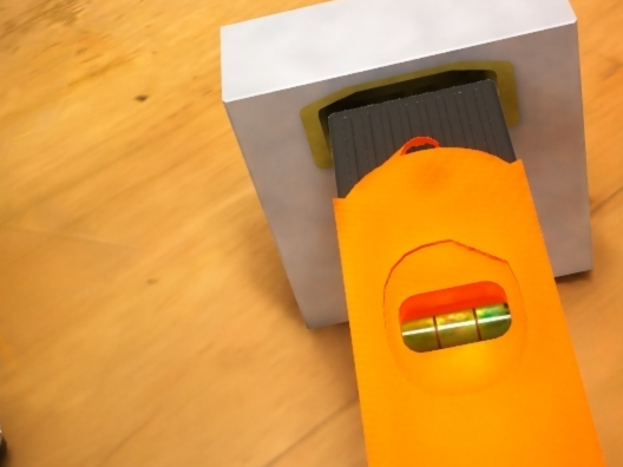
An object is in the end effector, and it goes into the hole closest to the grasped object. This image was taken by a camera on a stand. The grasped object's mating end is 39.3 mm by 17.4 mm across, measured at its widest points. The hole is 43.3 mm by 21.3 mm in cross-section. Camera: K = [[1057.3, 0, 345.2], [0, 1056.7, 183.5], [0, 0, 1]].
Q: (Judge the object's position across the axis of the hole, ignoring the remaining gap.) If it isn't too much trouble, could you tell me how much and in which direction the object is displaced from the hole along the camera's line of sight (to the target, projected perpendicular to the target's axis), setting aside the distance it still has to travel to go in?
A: 6.0 mm toward the camera
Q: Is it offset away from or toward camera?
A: Toward
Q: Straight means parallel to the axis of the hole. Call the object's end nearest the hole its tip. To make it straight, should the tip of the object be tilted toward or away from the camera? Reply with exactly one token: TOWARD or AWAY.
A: AWAY
